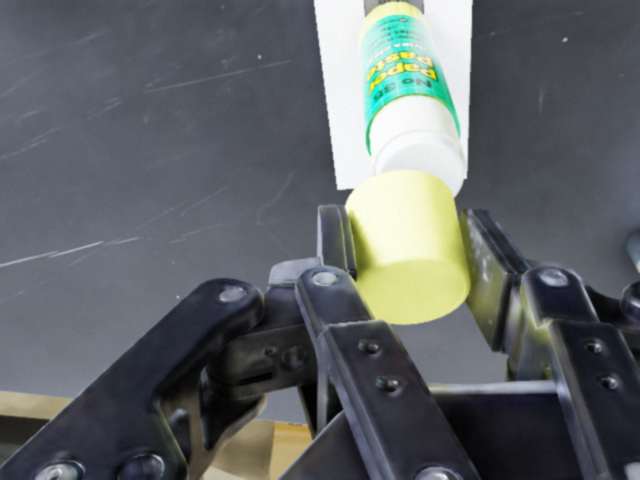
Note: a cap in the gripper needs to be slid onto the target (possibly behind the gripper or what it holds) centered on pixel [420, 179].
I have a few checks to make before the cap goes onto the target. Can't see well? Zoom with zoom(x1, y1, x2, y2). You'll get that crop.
zoom(300, 110, 520, 330)
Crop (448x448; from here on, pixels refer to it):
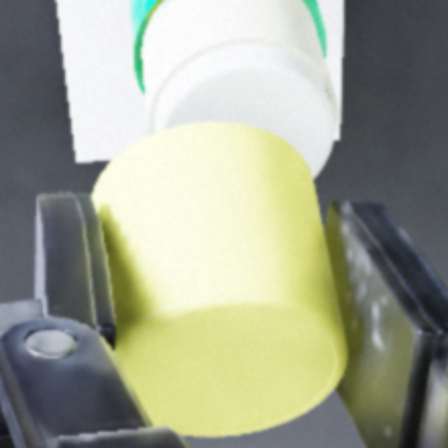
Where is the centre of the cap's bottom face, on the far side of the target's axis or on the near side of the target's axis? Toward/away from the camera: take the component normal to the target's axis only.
Far side
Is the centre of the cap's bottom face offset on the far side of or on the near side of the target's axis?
Far side
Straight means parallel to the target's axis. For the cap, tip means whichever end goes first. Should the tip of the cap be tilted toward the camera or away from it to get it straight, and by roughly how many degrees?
Away from the camera, 12°
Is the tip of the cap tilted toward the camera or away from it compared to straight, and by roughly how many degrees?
Toward the camera, 12°
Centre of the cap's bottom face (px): [201, 200]
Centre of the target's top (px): [245, 141]
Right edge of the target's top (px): [336, 126]
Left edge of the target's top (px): [157, 156]
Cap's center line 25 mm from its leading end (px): [222, 348]
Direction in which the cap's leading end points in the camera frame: [-0.02, -0.77, 0.64]
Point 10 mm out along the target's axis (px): [253, 182]
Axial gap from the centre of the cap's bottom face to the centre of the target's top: 8.2 mm
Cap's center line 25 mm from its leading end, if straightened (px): [217, 320]
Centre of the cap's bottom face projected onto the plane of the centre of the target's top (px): [197, 167]
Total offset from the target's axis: 7.8 mm
